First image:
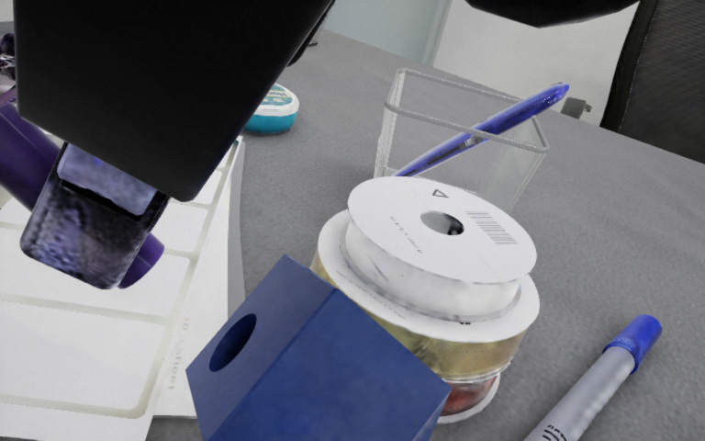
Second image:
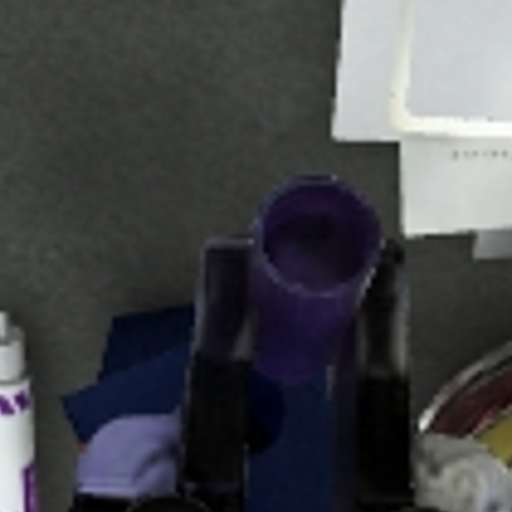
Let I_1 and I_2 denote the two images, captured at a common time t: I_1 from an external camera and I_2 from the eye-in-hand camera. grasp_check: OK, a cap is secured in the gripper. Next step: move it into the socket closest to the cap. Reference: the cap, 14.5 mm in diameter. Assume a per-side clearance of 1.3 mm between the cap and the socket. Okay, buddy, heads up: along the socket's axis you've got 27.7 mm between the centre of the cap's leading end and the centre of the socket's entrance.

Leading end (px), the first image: (142, 266)

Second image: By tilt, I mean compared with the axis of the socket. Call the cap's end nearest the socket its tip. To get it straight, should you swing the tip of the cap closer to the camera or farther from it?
closer
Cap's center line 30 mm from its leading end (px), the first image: (41, 176)
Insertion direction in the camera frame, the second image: [-0.10, 0.52, 0.85]
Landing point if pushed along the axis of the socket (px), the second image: (273, 395)
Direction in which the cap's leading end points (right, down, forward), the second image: [-0.05, 0.40, 0.91]
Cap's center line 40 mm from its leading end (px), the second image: (313, 250)
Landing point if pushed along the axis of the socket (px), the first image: (228, 332)
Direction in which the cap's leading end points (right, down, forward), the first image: [0.57, 0.69, 0.43]
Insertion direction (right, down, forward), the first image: [0.68, 0.64, 0.35]
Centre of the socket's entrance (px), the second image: (238, 410)
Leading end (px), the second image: (292, 338)

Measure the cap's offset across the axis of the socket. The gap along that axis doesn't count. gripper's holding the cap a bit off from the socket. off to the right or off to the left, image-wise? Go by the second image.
to the right

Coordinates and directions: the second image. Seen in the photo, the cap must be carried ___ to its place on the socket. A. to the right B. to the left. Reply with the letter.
B

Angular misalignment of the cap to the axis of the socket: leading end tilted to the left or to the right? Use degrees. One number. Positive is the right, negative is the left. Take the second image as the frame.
1

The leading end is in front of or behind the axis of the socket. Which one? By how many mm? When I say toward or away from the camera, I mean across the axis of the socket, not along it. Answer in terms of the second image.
Behind, 4.6 mm

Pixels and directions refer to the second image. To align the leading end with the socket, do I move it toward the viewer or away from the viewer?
Toward
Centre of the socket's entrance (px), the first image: (232, 341)
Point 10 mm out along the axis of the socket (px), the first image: (201, 318)
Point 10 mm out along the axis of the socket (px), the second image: (241, 393)

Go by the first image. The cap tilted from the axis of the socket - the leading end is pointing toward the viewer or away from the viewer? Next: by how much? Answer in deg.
Away, 7°

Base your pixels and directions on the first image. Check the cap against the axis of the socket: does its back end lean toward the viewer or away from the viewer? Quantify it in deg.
Toward, 7°

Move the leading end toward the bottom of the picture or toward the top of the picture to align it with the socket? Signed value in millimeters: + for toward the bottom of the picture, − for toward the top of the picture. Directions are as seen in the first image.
1.2

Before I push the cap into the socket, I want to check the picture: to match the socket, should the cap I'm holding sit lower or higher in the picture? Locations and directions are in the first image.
lower
